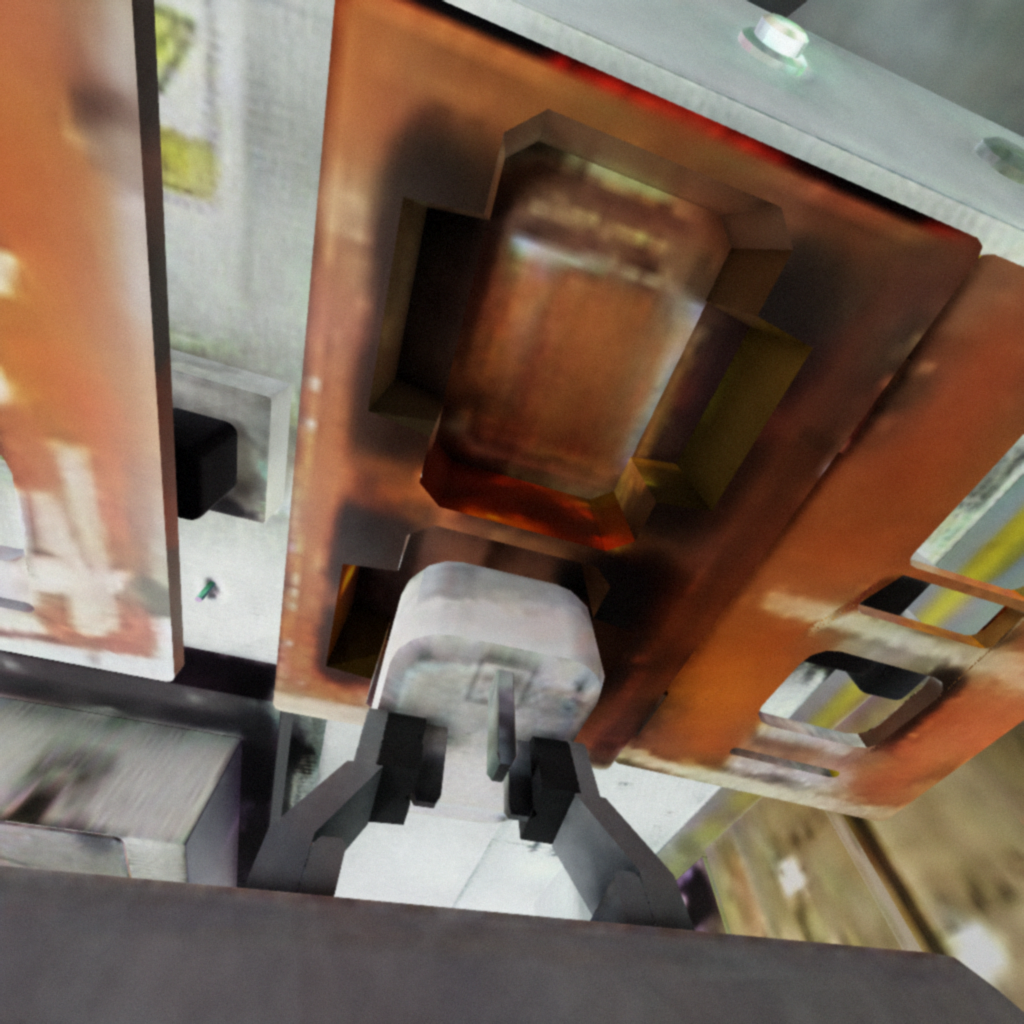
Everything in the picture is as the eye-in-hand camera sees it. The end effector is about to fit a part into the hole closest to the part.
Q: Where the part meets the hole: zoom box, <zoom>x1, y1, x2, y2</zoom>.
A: <zoom>260, 430, 750, 920</zoom>
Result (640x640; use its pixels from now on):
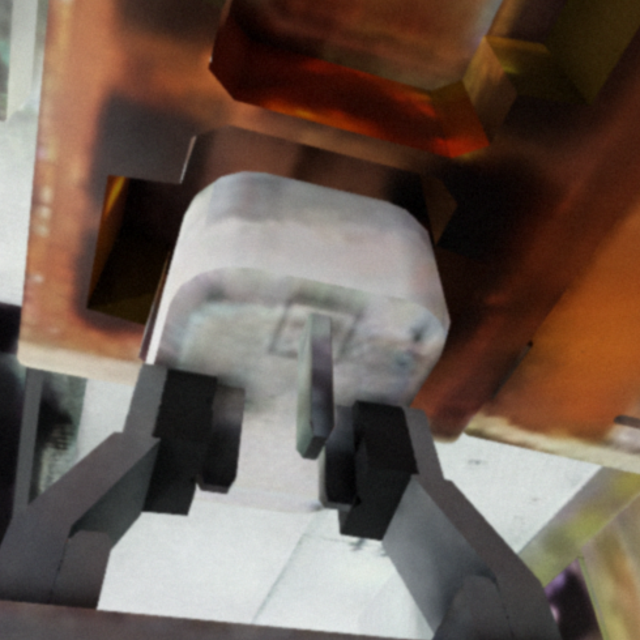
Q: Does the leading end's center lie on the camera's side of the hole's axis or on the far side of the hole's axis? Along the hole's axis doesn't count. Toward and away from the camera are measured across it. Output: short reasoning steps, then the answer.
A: Leading end at [281, 300], hole at [283, 287]
Gap along the axis ≈ 1.2 mm
Pushed straight in, it lands at [281, 296]
Its miss has a component of 9.8 px away from the camera
Scale that way ≈ 2.84 px/mm
Offset = 9.8 / 2.84 = 3.5 mm
So: Far side
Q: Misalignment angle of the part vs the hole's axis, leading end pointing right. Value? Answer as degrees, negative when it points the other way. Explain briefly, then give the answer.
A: Leading end at [281, 300]
50 mm back along its center line: [269, 520]
If it were straight, that would be at [264, 520]
The difference has a component of 5.0 px right
At about 5.65 px/mm, that's 5.0 / 5.65 = 0.9 mm
Its rear end leans asin(0.9 / 50) = 1° that way, so its leading end points left
So: -1
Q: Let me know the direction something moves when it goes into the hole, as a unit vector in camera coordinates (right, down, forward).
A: [-0.01, -0.50, 0.86]
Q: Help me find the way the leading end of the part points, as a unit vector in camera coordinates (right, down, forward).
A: [-0.02, -0.50, 0.86]
